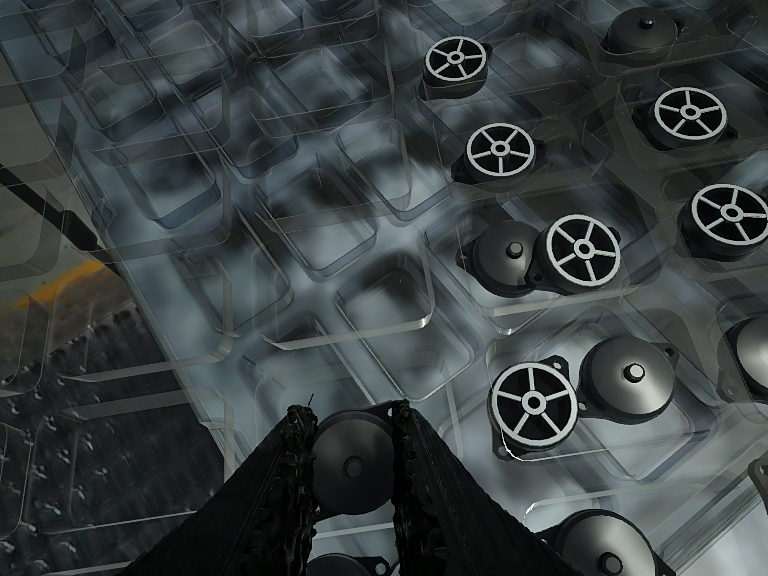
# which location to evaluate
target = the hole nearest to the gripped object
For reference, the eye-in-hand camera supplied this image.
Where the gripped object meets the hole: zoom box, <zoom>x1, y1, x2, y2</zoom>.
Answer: <zoom>150, 176, 550, 576</zoom>
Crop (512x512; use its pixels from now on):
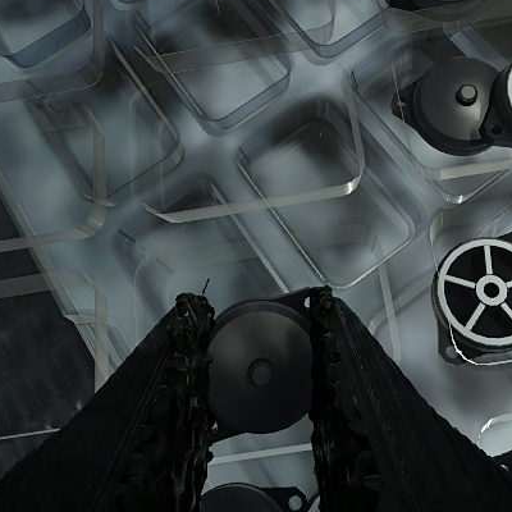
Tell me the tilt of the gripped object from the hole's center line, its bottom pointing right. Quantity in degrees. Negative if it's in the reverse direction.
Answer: -9.0
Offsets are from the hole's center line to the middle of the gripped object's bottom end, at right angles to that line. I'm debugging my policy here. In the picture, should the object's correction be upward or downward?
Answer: Upward
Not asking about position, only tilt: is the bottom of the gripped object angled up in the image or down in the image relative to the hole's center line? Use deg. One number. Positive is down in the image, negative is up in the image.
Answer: -18.6
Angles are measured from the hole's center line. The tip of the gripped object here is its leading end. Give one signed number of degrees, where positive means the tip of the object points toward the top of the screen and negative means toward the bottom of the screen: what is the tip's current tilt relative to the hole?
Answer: 18.6
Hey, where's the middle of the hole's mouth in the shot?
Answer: (265, 313)
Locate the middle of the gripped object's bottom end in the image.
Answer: (261, 360)
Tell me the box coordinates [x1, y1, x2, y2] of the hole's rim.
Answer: [137, 216, 409, 419]
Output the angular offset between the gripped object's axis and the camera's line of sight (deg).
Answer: 12.8
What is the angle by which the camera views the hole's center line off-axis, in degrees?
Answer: 12.9
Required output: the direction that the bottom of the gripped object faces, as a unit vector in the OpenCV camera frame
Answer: [-0.06, 0.09, 0.99]
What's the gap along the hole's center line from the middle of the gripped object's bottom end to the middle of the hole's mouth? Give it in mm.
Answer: Hard to tell from nearly end-on: probably 3 to 15 mm. A look from the side would help.
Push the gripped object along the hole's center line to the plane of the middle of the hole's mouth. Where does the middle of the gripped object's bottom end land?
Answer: (266, 363)
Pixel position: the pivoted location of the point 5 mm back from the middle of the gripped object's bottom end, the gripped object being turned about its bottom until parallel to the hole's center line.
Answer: (256, 357)
